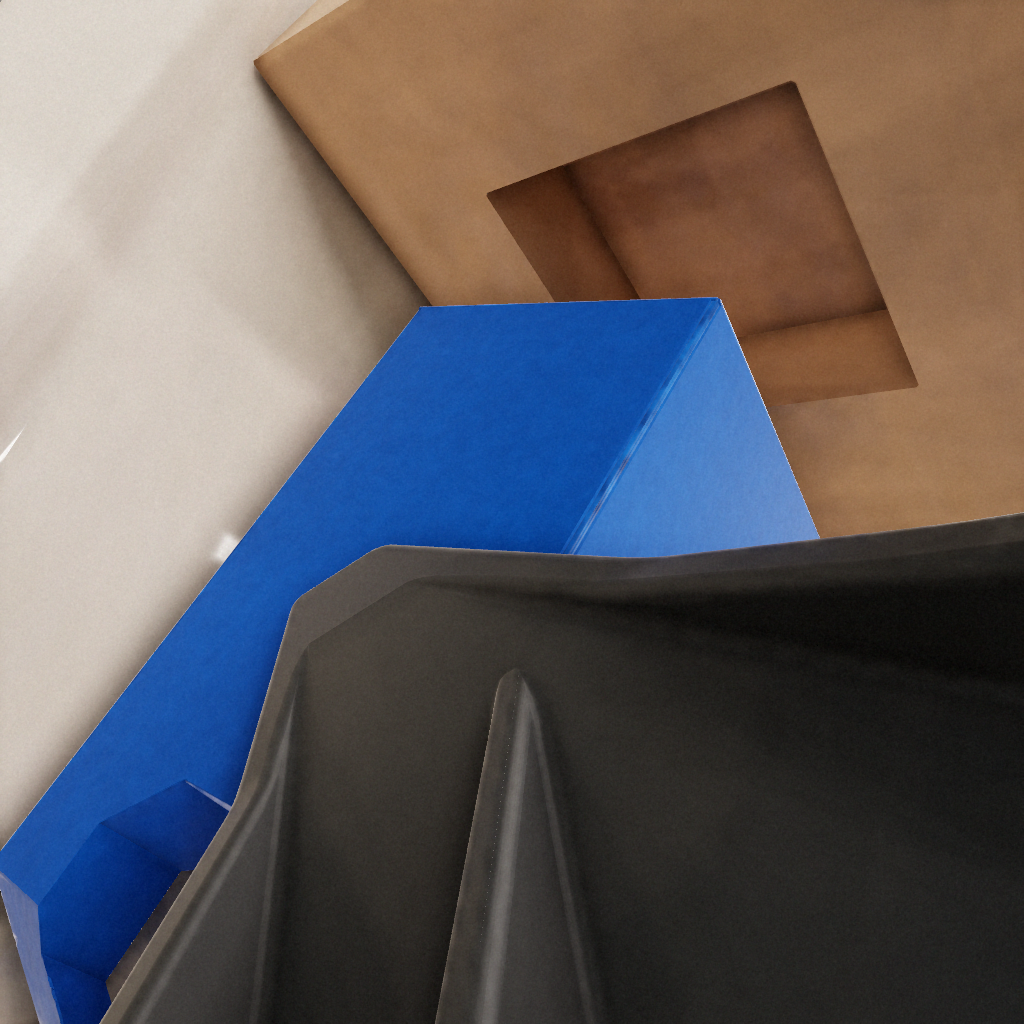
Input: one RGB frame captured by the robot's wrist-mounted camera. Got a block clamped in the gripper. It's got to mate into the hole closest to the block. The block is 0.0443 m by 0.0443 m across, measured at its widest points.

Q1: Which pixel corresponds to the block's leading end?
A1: (623, 432)
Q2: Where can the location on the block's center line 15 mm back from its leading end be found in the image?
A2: (569, 521)
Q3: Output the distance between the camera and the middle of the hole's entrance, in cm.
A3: 13.6 cm
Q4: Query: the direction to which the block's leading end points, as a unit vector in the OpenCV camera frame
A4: [0.49, -0.77, 0.42]
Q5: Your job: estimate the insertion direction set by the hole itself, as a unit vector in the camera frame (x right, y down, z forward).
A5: [0.41, -0.75, 0.52]
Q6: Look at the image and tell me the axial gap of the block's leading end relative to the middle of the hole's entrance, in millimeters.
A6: 22.2 mm
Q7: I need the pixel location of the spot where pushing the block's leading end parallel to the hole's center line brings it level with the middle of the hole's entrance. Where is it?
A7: (677, 320)
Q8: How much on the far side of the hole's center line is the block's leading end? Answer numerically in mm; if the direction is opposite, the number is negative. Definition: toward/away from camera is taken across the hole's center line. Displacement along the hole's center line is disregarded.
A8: 7.0
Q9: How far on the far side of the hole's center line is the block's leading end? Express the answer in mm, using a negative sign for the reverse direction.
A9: 7.0
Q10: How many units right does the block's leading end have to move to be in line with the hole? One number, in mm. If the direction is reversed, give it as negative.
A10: 0.5
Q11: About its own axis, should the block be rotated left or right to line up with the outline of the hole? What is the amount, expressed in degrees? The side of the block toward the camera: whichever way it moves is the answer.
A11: left, 6 degrees
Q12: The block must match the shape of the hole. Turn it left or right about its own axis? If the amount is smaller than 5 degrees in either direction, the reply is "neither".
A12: left
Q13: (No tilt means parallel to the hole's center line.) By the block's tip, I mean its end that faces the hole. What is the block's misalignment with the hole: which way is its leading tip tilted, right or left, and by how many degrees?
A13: Right, 4 degrees
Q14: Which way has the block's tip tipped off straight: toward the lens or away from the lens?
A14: Toward the lens, by 6°.
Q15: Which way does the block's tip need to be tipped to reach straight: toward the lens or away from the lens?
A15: Away from the lens, by 6°.
